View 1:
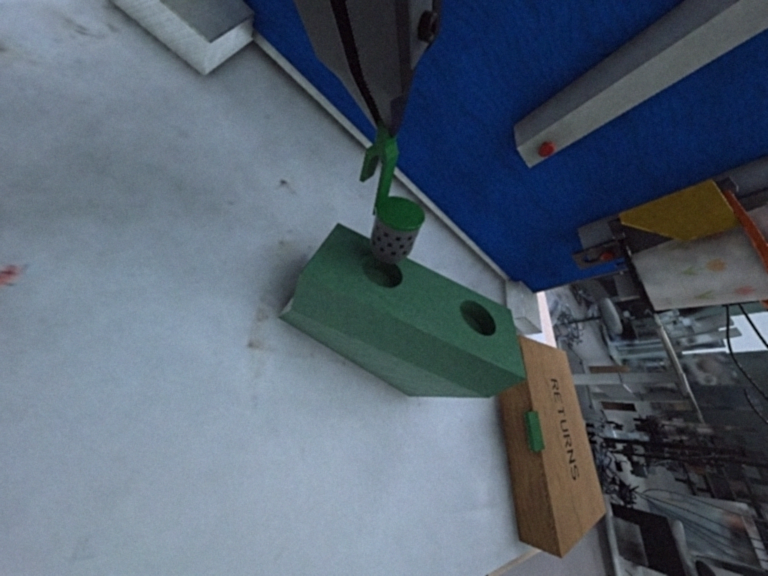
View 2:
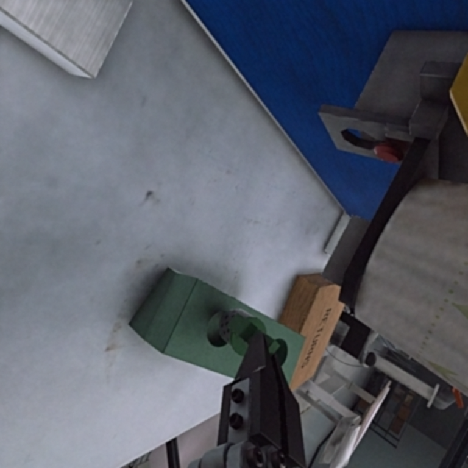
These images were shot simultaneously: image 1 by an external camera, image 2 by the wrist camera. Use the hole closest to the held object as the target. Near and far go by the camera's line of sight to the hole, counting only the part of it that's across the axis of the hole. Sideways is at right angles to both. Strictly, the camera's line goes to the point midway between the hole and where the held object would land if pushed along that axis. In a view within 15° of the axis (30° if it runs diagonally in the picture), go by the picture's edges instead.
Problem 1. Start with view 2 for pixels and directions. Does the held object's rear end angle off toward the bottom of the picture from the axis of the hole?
yes

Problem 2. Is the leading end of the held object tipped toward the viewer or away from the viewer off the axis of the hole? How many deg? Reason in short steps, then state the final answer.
Leading end at (231, 323)
50 mm back along its center line: (267, 351)
If it were straight, that would be at (283, 344)
The difference has a component of 10.8 px toward the viewer
At about 1.18 px/mm, that's 10.8 / 1.18 = 9.2 mm
Its rear end leans asin(9.2 / 50) = 11° that way, so its leading end points away from the viewer
Answer: away, 11 degrees

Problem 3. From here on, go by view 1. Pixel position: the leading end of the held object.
(389, 250)

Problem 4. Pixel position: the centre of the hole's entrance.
(382, 270)

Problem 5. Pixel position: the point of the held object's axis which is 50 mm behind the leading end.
(414, 166)

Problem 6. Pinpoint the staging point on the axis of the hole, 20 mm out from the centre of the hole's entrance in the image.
(397, 244)

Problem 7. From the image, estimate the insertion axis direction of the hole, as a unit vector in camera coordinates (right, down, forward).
[-0.40, 0.63, 0.67]

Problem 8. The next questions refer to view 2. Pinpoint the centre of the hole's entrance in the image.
(221, 329)

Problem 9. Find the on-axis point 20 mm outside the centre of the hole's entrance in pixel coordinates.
(238, 336)

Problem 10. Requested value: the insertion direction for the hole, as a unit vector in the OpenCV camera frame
[-0.61, -0.03, 0.79]

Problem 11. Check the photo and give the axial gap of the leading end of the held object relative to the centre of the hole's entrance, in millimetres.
9.8 mm

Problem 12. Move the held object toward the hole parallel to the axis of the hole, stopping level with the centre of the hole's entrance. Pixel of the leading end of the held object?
(223, 319)

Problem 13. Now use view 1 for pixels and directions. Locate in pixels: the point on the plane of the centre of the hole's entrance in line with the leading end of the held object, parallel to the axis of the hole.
(382, 262)

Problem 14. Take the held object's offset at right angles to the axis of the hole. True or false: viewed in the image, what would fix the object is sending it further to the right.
True

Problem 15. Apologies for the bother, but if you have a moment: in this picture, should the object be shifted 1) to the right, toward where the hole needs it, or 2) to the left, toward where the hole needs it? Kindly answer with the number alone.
1
